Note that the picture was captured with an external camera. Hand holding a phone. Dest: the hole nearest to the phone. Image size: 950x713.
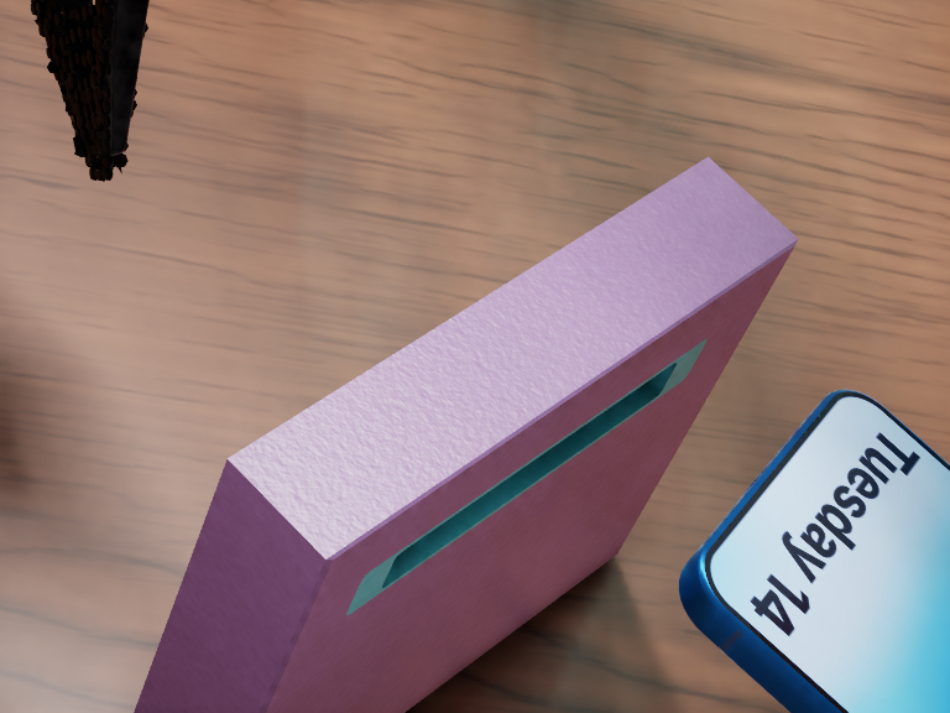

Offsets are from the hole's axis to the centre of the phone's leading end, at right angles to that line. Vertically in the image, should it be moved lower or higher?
Lower

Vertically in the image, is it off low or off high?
High

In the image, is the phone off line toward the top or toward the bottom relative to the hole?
Toward the top

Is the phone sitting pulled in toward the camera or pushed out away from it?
Pulled in toward the camera, 16 mm.

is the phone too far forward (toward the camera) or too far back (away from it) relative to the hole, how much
too far forward, 16 mm

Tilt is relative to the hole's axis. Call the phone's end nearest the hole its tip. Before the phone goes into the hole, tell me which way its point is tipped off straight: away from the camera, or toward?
Toward

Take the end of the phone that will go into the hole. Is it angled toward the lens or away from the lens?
Toward the lens
